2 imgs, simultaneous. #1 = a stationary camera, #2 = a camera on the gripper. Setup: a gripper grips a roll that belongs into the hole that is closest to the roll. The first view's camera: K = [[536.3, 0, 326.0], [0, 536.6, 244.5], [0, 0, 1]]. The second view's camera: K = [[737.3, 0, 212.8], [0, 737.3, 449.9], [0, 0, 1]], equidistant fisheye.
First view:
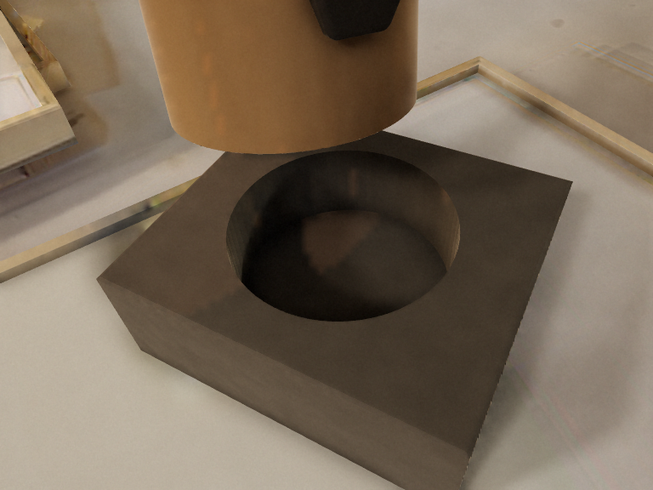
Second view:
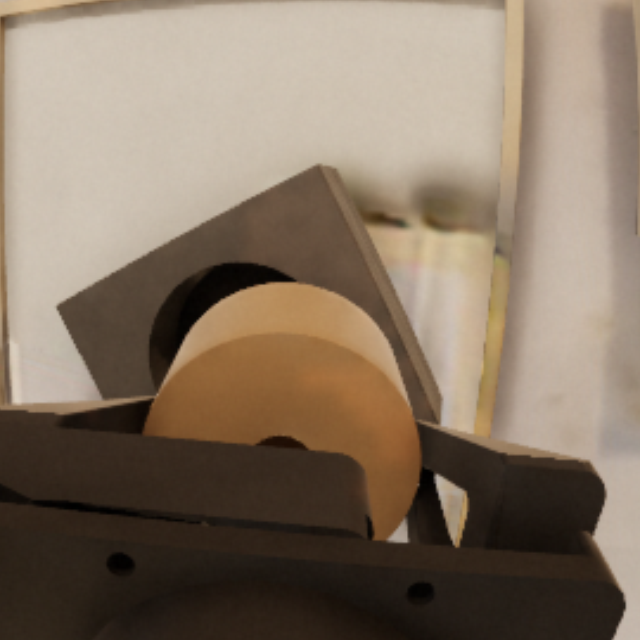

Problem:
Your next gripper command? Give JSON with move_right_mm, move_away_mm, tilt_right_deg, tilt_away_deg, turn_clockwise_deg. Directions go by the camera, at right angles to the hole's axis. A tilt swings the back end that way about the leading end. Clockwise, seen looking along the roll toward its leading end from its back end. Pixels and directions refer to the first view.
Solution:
{"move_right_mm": 10.1, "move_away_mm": -19.9, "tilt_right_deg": 0, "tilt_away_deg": -13, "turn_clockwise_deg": 0}
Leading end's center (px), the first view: [293, 102]
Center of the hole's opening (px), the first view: [341, 223]
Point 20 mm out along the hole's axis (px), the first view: [337, 172]
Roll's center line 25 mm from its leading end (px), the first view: [282, 7]
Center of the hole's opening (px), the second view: [241, 362]
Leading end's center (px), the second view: [285, 393]
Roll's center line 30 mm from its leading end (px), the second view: [282, 436]
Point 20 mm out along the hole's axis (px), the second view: [224, 376]
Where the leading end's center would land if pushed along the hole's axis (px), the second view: [305, 369]
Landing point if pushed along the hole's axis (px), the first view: [304, 182]
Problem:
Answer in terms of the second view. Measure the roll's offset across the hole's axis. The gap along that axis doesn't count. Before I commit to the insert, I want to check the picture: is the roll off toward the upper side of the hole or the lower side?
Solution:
It's off toward the lower side in the picture.
